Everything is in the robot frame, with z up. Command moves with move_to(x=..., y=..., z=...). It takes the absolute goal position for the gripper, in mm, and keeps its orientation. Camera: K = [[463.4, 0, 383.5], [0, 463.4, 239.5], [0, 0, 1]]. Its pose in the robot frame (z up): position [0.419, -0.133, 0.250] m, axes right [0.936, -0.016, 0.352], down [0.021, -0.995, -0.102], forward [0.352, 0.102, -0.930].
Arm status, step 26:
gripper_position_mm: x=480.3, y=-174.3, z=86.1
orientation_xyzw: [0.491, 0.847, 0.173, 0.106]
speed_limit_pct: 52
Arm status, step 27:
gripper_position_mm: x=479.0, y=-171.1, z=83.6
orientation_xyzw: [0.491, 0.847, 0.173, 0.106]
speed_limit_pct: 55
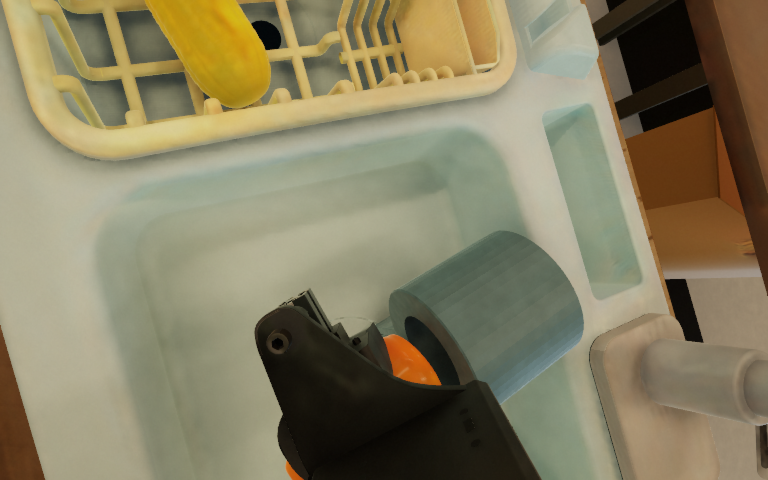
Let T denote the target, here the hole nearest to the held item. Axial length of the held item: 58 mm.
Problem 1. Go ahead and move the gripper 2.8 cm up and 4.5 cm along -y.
move_to(x=479.0, y=-216.1, z=111.6)
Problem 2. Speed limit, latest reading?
55%
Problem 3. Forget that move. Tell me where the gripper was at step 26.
x=480.3, y=-174.3, z=86.1
